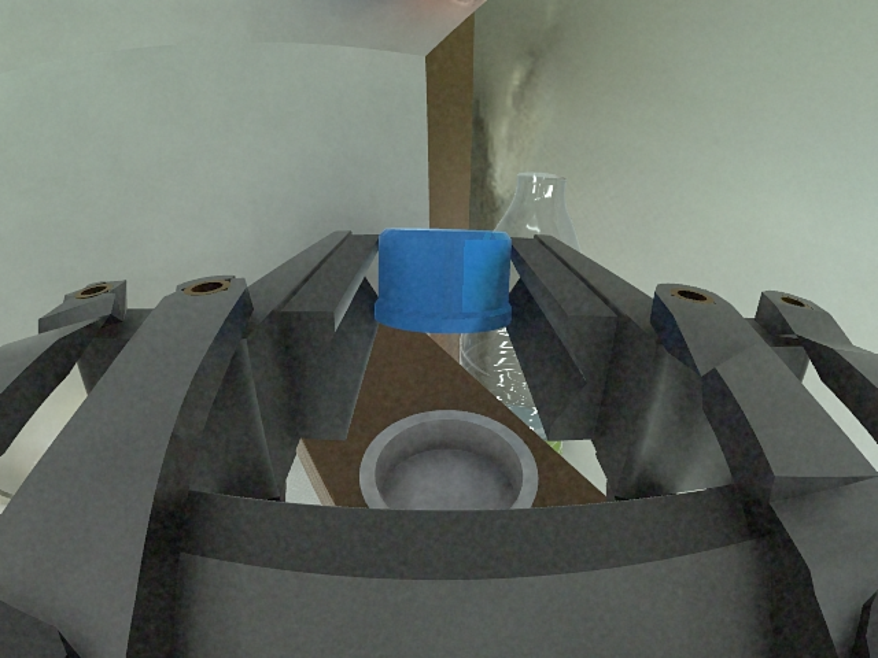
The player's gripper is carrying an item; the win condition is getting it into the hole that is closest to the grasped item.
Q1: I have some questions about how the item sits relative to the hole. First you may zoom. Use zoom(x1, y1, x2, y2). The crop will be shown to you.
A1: zoom(230, 120, 650, 540)
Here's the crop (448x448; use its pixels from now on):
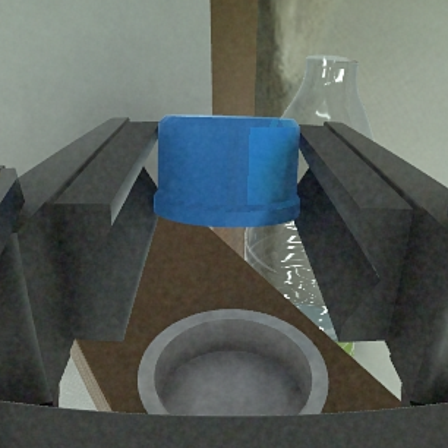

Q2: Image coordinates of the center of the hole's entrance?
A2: [233, 373]

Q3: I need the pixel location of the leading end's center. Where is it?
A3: [226, 209]

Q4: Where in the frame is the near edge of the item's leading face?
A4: [225, 227]

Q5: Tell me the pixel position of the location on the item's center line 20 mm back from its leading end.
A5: [229, 120]

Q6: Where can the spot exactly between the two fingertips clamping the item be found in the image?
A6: [226, 166]

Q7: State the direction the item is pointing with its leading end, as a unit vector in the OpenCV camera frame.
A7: [-0.03, 0.97, 0.24]

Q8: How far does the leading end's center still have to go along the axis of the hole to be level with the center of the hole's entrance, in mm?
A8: 32.9 mm

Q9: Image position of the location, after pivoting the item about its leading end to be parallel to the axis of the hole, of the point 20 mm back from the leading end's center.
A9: [228, 125]

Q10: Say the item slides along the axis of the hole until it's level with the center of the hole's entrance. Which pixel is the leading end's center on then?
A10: [224, 316]

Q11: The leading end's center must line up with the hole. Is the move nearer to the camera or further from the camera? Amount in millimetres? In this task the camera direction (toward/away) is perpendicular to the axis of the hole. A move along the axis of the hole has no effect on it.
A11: nearer, 19.7 mm

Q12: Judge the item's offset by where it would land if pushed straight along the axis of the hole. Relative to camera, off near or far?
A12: Far

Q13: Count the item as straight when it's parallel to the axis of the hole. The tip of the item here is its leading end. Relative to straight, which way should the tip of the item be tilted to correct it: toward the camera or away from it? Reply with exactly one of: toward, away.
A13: away

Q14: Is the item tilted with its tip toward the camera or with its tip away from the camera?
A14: It's tilted 18° with its tip toward the camera.
